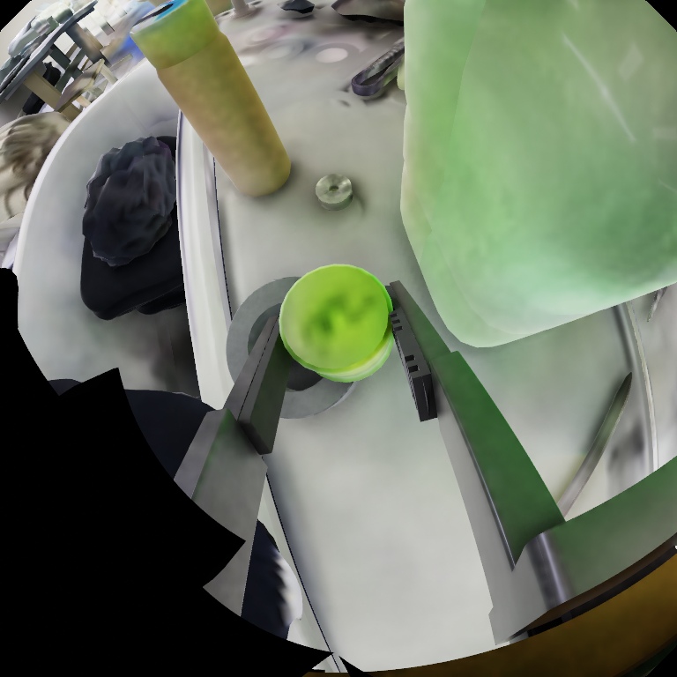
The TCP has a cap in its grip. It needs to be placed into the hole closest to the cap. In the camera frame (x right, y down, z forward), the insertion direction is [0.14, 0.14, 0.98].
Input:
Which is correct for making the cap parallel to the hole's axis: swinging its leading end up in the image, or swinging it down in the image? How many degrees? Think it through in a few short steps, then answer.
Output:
Leading end at (345, 334)
30 mm back along its center line: (328, 313)
If it were straight, that would be at (333, 318)
The difference has a component of 5.2 px up in the image
At about 3.35 px/mm, that's 5.2 / 3.35 = 1.6 mm
Its back end leans asin(1.6 / 30) = 3° that way, so its leading end points down in the image
Final answer: Up, 3 degrees
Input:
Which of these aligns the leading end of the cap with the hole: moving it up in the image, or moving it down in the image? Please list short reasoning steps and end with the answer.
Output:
Leading end at (345, 334), hole at (289, 345)
Gap along the axis ≈ 3.5 mm
Pushed straight in, it lands at (346, 335)
Its miss has a component of 9.2 px up in the image
Scale that way ≈ 2.48 px/mm
Offset = 9.2 / 2.48 = 3.7 mm
Final answer: Down
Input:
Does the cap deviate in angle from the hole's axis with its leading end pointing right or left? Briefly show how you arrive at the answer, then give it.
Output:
Leading end at (345, 334)
30 mm back along its center line: (328, 313)
If it were straight, that would be at (333, 318)
The difference has a component of 5.5 px left
At about 3.38 px/mm, that's 5.5 / 3.38 = 1.6 mm
Its back end leans asin(1.6 / 30) = 3° that way, so its leading end points right
Final answer: Right
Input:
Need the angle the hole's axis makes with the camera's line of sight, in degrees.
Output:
18 degrees
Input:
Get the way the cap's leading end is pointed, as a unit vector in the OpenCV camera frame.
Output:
[0.19, 0.19, 0.96]
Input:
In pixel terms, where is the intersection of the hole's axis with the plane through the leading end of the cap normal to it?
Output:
(287, 344)
